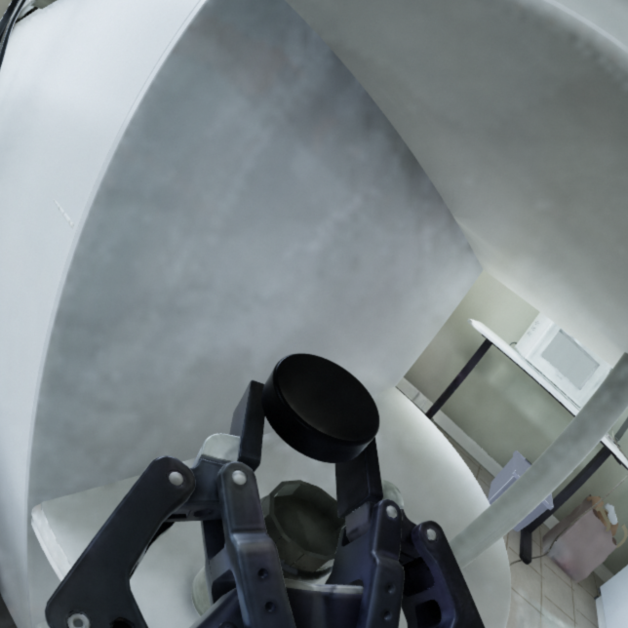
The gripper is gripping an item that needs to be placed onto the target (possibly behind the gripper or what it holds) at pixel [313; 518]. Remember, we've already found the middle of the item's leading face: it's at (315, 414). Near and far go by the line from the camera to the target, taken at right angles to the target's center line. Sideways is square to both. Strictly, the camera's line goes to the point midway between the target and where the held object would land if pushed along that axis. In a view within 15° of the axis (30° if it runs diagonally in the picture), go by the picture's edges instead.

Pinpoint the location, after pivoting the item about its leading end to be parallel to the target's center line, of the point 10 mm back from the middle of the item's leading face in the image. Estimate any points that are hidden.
(329, 396)

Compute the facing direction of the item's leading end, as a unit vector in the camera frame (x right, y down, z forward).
[-0.46, 0.74, 0.49]

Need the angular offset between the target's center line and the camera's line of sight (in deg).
50 deg

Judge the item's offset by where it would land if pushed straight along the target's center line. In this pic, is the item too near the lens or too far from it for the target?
Too far

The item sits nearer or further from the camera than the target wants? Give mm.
Further, 11 mm.

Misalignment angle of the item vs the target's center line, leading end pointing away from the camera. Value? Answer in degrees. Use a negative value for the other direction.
10

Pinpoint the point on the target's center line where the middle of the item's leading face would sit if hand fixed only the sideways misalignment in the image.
(359, 470)

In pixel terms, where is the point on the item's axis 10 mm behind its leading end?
(327, 397)

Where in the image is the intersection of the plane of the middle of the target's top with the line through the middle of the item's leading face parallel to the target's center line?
(276, 465)
